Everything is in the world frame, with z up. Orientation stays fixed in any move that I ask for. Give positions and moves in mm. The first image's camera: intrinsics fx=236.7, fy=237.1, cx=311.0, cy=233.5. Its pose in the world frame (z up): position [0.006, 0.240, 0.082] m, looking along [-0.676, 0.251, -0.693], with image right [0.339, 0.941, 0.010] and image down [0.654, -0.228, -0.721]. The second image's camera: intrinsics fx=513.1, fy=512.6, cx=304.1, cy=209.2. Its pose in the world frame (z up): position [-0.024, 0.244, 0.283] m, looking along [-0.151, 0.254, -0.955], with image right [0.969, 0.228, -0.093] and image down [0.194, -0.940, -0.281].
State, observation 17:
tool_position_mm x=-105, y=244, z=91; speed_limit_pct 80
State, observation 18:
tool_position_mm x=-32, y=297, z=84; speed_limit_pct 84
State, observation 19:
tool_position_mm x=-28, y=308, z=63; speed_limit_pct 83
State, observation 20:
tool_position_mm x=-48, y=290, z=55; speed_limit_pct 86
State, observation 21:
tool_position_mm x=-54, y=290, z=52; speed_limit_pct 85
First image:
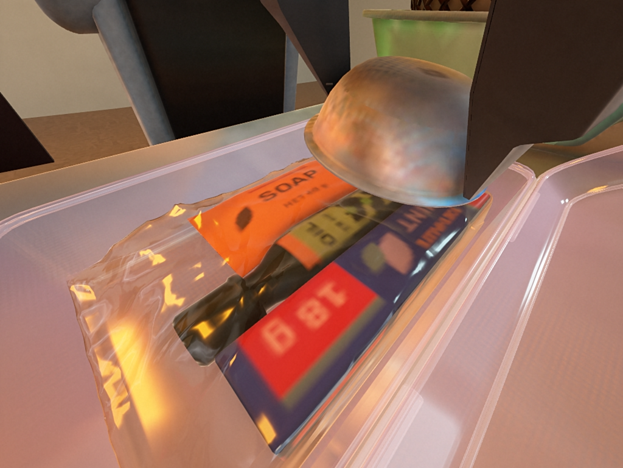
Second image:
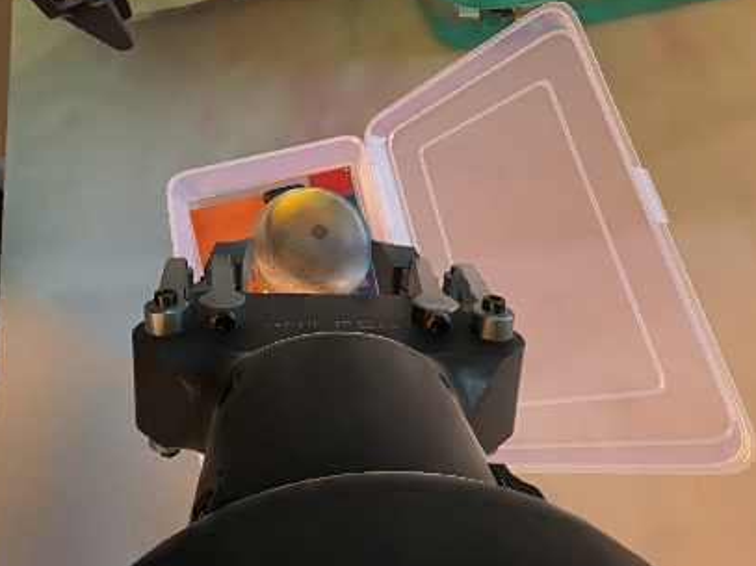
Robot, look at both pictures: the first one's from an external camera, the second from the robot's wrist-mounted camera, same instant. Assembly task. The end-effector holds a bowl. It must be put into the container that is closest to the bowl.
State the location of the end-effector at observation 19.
x=-28, y=308, z=63
